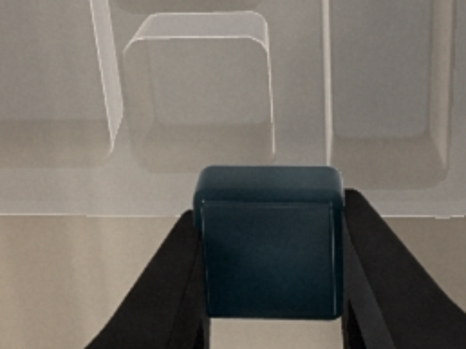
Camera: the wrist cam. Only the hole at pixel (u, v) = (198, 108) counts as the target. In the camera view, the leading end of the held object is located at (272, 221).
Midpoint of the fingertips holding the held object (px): (271, 230)
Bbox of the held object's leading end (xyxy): [199, 159, 342, 281]
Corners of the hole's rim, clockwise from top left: (117, 40), (268, 37), (275, 172), (135, 172)
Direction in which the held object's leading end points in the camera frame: [0.09, -0.30, 0.95]
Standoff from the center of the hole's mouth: 8 mm
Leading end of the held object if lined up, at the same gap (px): (190, 138)
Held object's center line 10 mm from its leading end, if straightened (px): (268, 269)
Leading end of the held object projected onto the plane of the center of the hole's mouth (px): (275, 187)
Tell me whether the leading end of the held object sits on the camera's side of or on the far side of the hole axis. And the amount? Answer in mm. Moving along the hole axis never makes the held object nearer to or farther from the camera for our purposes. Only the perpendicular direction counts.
Far side, 12 mm
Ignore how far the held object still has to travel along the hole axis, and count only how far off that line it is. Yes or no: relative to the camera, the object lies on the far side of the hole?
Yes
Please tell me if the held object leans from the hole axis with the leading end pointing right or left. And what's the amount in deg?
Right, 0.7°
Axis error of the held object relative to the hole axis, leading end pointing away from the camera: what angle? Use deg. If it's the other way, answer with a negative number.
5.6
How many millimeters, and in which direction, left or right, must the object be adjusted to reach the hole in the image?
14 mm, left
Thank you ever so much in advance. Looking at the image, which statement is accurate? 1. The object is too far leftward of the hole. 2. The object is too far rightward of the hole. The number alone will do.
2
